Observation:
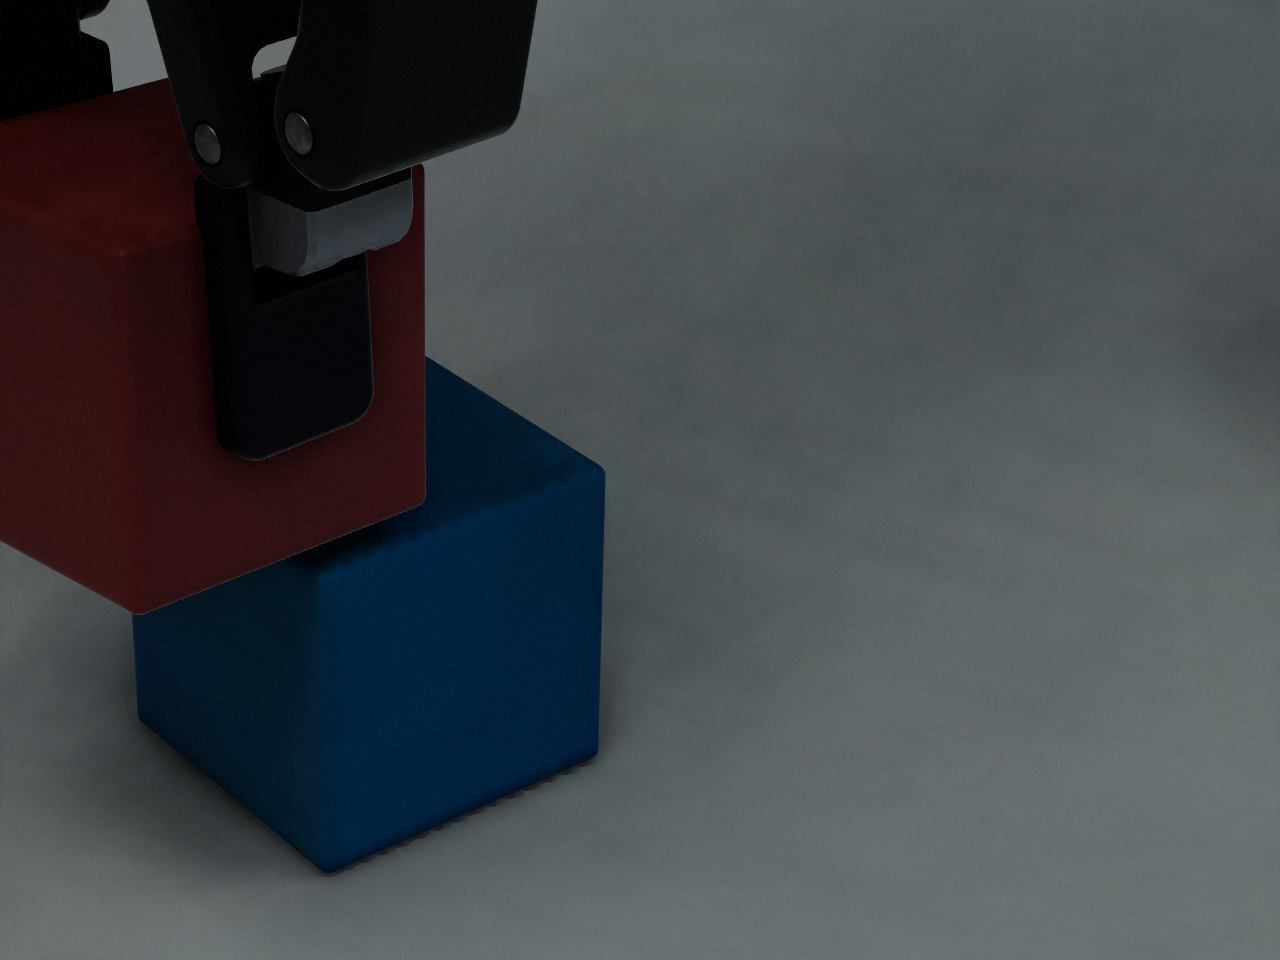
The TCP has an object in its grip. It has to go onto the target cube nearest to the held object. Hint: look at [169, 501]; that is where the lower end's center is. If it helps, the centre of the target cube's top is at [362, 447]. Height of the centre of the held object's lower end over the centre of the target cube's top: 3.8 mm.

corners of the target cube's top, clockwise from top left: [116, 429], [401, 334], [611, 466], [318, 576]
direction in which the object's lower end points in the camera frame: [-0.02, 0.91, 0.42]
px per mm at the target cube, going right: 7.1
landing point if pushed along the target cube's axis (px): [171, 526]
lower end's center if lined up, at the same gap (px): [362, 424]

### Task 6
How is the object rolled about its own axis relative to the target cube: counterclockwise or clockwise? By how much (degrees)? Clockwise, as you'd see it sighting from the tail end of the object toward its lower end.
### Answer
6° counterclockwise

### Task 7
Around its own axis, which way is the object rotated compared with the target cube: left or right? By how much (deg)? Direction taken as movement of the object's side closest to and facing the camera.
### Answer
6° right

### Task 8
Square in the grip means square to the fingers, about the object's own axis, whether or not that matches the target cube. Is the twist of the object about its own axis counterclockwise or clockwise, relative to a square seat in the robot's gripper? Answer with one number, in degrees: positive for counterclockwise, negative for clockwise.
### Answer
2

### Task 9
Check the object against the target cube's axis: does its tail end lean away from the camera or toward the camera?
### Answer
away

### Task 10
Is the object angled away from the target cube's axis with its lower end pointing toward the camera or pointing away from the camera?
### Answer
toward

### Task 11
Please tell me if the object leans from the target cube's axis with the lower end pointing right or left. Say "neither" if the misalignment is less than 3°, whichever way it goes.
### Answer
neither

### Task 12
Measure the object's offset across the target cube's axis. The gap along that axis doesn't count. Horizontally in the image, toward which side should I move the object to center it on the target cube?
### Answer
The right.

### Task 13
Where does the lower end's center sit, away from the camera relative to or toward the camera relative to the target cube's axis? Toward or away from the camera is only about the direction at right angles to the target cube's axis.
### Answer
toward

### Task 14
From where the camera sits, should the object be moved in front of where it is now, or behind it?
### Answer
behind
